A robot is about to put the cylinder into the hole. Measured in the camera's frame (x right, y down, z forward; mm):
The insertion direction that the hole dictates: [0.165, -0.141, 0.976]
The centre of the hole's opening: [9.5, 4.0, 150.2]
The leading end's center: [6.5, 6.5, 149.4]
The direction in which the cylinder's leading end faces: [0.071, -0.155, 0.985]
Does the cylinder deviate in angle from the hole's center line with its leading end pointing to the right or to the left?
Left

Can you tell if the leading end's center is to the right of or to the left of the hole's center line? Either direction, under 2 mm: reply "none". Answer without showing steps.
Left

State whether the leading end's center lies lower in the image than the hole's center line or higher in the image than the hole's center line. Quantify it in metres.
Lower, 0.002 m

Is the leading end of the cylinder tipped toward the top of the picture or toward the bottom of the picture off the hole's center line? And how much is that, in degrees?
Up, 1 deg
